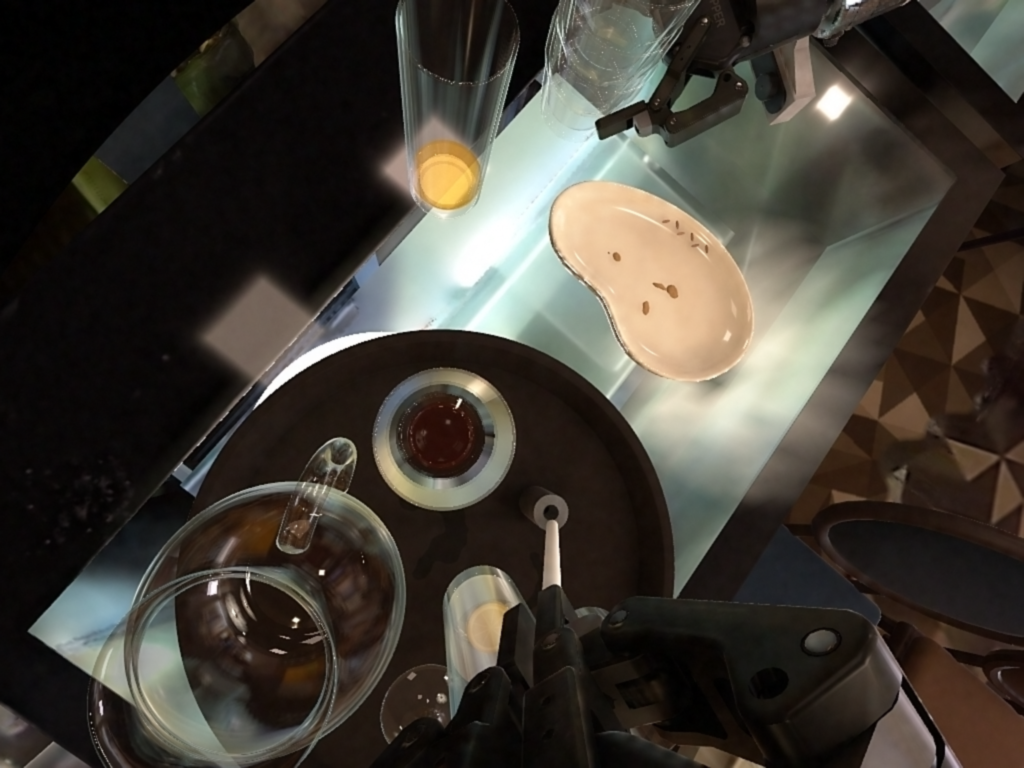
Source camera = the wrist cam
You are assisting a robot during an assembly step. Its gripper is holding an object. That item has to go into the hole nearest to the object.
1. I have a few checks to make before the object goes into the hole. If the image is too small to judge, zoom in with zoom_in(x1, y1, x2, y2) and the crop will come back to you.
zoom_in(500, 460, 600, 560)
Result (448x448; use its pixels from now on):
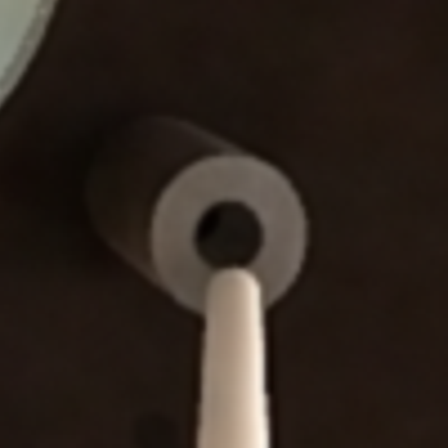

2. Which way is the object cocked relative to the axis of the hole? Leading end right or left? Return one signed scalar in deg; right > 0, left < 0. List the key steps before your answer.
Leading end at [233, 294]
50 mm back along its center line: [233, 372]
If it were straight, that would be at [335, 369]
The difference has a component of 98.0 px left
At about 7.37 px/mm, that's 98.0 / 7.37 = 13.3 mm
Its back end leans asin(13.3 / 50) = 15° that way, so its leading end points right
Answer: 15

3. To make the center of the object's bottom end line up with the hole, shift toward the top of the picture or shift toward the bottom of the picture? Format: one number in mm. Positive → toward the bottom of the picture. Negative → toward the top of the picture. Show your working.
Leading end at [233, 294], hole at [228, 236]
Gap along the axis ≈ 3.2 mm
Pushed straight in, it lands at [228, 290]
Its miss has a component of 53.8 px toward the bottom of the picture
Scale that way ≈ 6.59 px/mm
Offset = 53.8 / 6.59 = 8.2 mm
Answer: -8.2
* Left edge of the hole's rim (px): [193, 237]
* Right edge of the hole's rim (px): [263, 235]
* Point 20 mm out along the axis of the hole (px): [265, 259]
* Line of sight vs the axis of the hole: 18°
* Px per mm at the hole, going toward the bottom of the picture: 6.6
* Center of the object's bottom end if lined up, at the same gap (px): [234, 239]
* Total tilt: 15°
